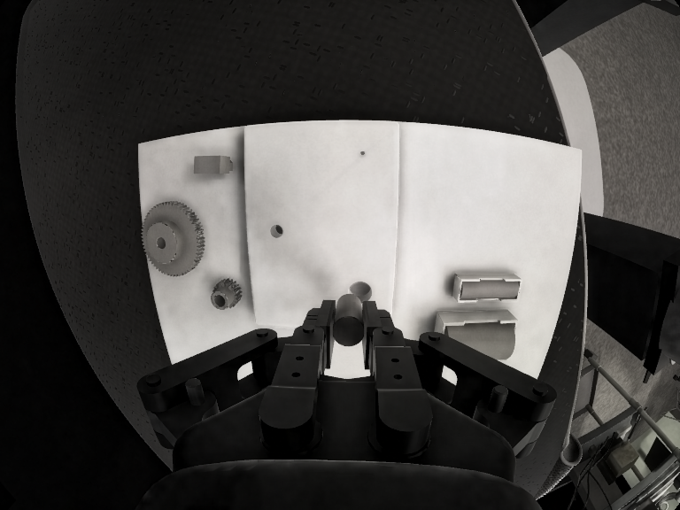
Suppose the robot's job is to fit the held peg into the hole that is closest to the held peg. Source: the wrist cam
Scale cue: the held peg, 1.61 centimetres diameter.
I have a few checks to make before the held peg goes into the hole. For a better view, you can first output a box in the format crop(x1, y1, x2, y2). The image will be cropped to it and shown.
crop(320, 270, 430, 380)
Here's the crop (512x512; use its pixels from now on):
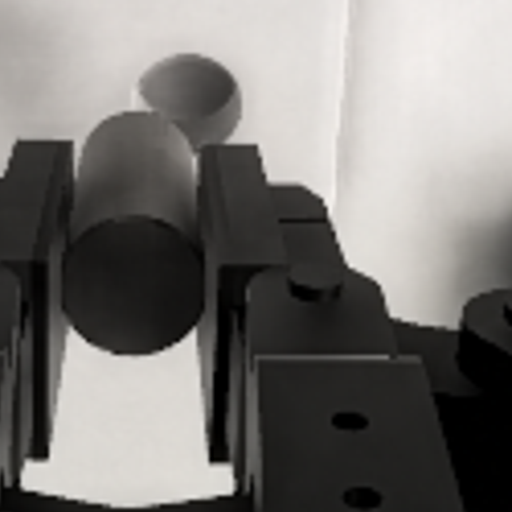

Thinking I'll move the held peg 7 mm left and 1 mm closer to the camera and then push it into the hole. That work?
No. That move goes the wrong way. Tilt the held peg's tail end 9.8 degrees farther from the camera, pivoting on its leading end. Move the held peg 7 mm right and 1 mm closer to the camera. Then guide it straight in.

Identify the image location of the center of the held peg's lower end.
(136, 165)

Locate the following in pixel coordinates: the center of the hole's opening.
(186, 105)

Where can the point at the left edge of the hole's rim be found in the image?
(131, 103)

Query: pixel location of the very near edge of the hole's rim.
(189, 54)

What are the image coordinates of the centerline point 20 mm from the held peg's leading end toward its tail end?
(135, 207)

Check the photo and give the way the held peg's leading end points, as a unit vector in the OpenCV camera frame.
[0.04, -0.09, 0.99]

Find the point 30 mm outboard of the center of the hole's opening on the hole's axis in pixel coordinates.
(186, 192)

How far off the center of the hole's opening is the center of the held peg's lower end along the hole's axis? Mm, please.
19 mm

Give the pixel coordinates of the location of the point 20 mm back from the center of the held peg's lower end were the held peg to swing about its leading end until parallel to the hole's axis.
(130, 232)

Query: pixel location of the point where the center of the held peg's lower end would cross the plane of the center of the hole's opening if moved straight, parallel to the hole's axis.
(140, 112)

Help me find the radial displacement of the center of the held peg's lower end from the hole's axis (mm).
7
